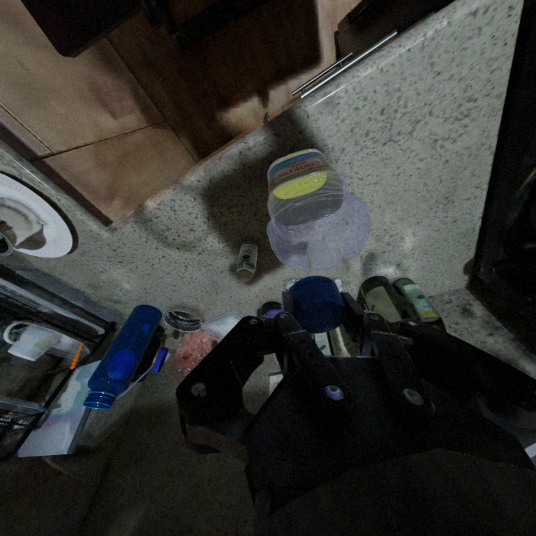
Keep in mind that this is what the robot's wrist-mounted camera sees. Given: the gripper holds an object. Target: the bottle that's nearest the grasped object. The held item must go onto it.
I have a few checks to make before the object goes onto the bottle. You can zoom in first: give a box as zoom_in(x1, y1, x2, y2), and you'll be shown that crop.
zoom_in(250, 230, 370, 350)
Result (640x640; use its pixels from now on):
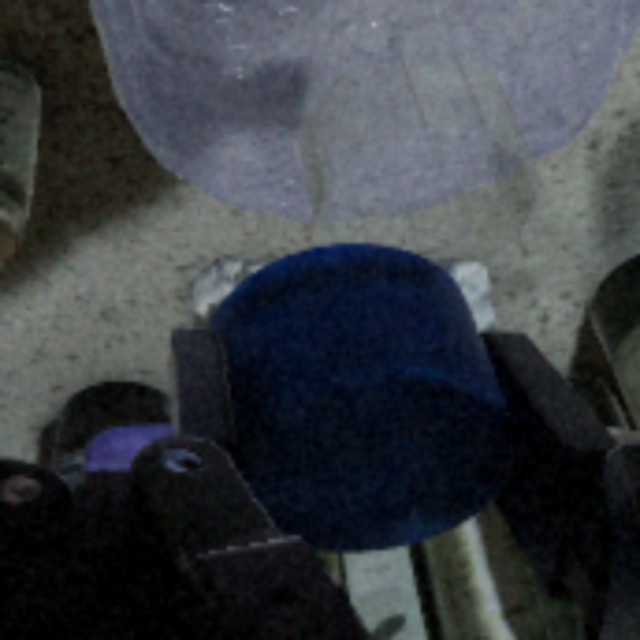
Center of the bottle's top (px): (428, 214)
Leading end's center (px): (334, 333)
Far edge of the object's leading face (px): (358, 409)
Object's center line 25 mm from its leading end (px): (365, 468)
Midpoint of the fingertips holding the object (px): (340, 382)
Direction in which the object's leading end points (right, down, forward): [-0.01, -0.67, 0.75]
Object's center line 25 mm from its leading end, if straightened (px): (360, 468)
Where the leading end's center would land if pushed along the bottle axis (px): (321, 266)
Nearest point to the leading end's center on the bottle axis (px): (449, 281)
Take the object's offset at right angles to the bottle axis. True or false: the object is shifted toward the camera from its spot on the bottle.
False
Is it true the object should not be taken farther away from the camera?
Yes
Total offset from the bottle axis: 19.9 mm
